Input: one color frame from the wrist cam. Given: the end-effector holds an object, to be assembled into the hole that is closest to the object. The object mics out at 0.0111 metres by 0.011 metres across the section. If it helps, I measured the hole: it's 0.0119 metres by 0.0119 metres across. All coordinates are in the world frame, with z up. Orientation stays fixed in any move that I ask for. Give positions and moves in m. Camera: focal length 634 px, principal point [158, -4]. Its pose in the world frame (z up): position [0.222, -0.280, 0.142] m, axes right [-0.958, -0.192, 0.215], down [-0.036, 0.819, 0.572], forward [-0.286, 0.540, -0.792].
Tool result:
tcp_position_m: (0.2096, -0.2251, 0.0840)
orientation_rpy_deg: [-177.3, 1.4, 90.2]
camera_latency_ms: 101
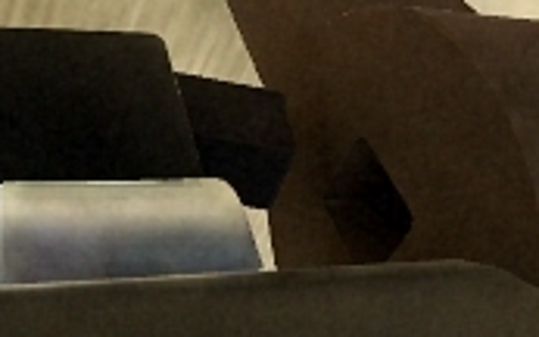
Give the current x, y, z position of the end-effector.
(0.2096, -0.2251, 0.0840)

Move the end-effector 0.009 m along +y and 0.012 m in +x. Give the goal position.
(0.2216, -0.2161, 0.0840)

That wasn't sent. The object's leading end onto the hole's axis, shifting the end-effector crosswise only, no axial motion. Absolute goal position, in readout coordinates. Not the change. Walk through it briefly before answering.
Now at (0.2096, -0.2251, 0.0840)
Move by (-0.0002, -0.0027, 0.0108)
x: 0.2096 - 0.0002 = 0.2094
y: -0.2251 - 0.0027 = -0.2278
z: 0.0840 + 0.0108 = 0.0948
Final answer: (0.2094, -0.2278, 0.0948)
